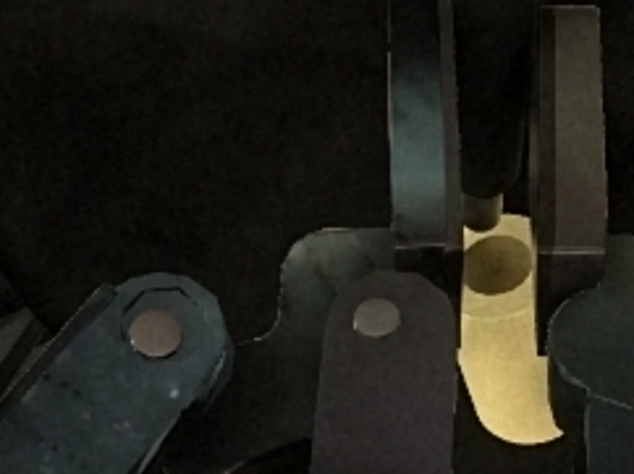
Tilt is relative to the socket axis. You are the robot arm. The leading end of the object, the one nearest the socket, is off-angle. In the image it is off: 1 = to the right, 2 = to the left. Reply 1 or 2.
2
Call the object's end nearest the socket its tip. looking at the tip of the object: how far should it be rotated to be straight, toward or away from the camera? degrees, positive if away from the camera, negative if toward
-14°
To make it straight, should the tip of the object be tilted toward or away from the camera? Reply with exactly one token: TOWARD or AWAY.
TOWARD
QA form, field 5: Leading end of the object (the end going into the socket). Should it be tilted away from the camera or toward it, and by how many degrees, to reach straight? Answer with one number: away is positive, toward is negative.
-14°
